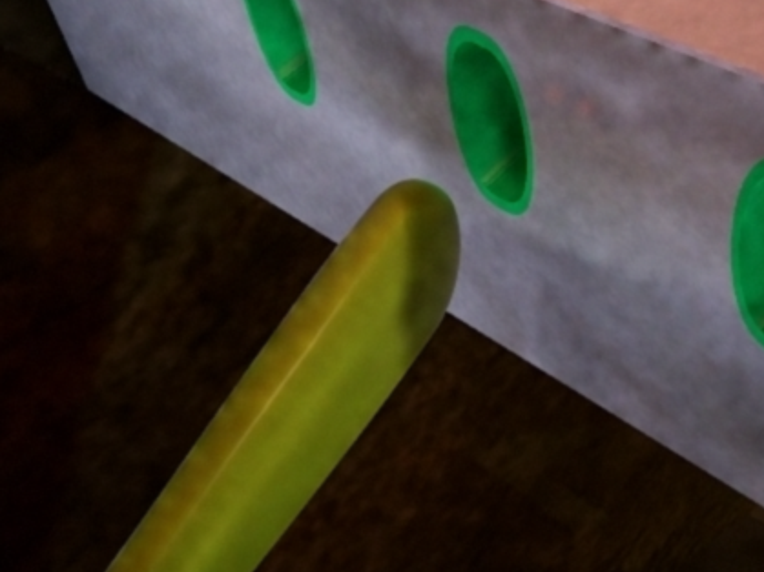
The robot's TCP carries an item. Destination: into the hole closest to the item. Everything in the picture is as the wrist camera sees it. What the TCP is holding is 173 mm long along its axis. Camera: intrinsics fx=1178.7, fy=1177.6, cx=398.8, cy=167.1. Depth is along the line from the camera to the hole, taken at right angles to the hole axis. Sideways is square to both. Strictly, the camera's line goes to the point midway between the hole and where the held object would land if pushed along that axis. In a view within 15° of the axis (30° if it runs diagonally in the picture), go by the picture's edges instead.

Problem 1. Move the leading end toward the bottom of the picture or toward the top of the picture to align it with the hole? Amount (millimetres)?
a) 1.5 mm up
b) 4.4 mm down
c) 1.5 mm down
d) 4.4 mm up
d
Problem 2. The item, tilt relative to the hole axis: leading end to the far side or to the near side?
far side
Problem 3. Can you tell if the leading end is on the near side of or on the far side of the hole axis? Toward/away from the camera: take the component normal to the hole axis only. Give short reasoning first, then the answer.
Leading end at [447, 212], hole at [489, 125]
Gap along the axis ≈ 9.1 mm
Pushed straight in, it lands at [495, 169]
Its miss has a component of 25.0 px to the far side
Scale that way ≈ 4.11 px/mm
Offset = 25.0 / 4.11 = 6.1 mm
=> far side
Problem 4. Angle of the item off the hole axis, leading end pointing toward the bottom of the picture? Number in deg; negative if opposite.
-9
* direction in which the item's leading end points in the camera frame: [0.52, -0.64, 0.57]
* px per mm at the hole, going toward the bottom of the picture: 8.2
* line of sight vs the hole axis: 59°
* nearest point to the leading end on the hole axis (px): [440, 169]
